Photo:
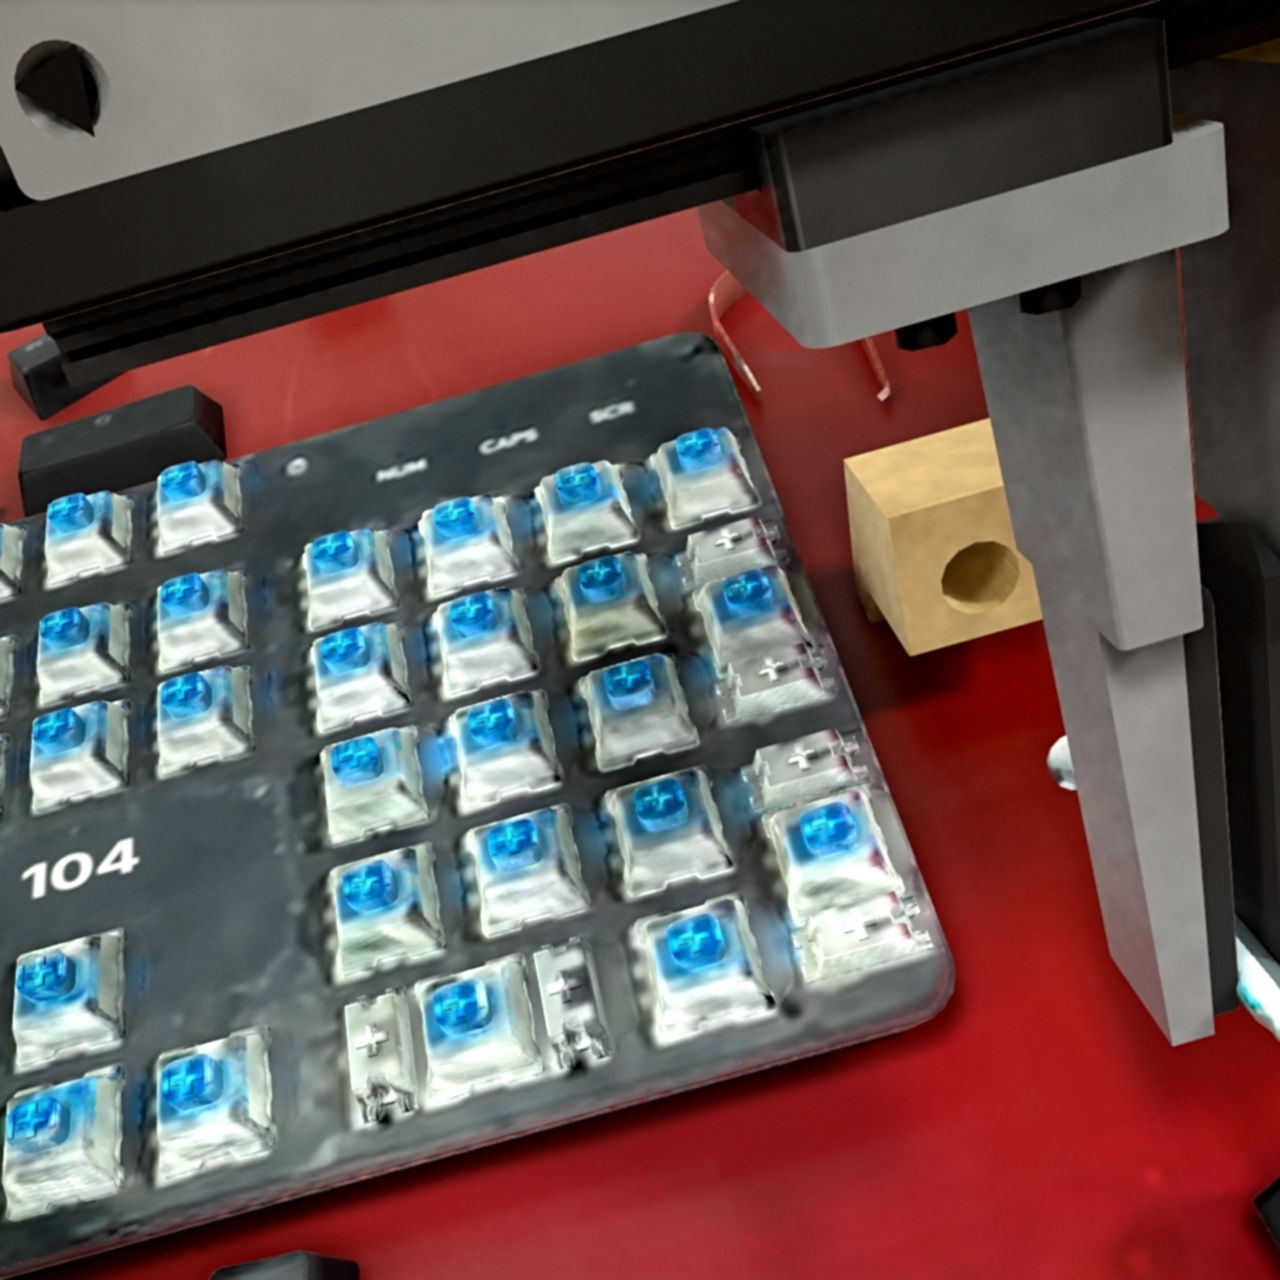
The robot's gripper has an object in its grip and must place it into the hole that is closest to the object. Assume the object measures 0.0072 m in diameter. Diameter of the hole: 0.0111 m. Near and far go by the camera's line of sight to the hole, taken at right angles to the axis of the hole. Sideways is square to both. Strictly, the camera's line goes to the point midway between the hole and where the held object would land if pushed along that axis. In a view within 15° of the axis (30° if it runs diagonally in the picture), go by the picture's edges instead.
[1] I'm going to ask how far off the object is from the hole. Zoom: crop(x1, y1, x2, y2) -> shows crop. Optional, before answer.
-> crop(810, 470, 1160, 820)
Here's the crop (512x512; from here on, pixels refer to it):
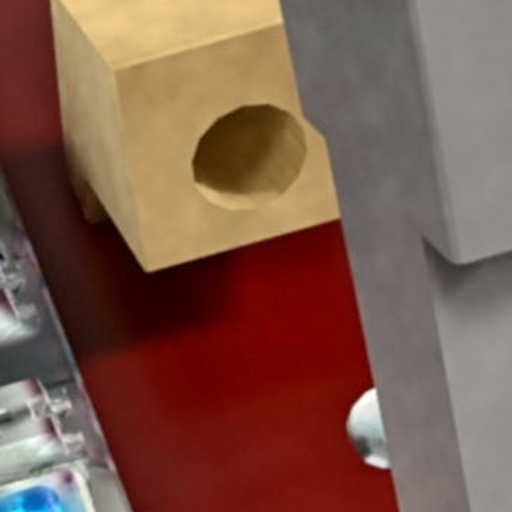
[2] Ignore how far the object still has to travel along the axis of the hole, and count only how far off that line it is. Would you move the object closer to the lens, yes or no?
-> Yes
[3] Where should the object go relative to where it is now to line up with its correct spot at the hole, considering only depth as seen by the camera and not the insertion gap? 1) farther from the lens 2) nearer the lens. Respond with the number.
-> 2
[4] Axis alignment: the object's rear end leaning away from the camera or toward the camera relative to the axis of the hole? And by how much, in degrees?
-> 3° toward
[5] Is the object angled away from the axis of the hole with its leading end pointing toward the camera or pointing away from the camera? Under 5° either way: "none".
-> none
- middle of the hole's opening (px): [249, 157]
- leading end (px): [386, 417]
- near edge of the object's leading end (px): [364, 389]
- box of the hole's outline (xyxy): [192, 104, 306, 209]
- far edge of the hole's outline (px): [279, 196]
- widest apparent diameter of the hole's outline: 121 px
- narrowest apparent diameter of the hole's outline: 97 px
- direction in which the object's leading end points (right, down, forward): [-0.11, -0.43, 0.90]
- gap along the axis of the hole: 0.032 m
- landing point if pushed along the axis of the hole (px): [253, 239]
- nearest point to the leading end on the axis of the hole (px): [385, 326]
